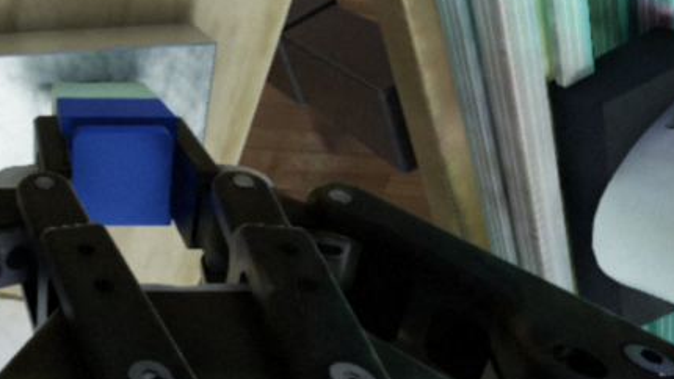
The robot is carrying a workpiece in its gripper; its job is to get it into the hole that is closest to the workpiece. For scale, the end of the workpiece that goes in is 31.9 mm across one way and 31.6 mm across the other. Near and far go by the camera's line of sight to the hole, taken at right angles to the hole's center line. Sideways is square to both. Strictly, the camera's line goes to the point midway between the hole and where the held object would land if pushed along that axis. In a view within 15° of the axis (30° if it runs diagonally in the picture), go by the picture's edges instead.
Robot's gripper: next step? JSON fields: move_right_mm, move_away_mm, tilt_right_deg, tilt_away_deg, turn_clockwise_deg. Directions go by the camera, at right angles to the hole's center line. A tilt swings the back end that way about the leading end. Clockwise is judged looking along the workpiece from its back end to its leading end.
{"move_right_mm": -5.0, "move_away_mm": 0.0, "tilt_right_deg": 1, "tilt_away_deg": 12, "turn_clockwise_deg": -2}

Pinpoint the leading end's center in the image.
(97, 127)

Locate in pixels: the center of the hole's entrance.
(79, 124)

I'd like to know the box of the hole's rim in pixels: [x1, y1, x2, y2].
[32, 77, 127, 167]

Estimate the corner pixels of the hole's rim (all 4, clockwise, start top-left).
(32, 84), (127, 77), (121, 160), (33, 167)

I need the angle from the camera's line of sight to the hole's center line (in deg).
30

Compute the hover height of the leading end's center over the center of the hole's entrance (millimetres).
7.5

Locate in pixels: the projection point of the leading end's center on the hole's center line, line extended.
(84, 134)

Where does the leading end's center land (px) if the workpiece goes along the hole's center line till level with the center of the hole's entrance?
(91, 117)
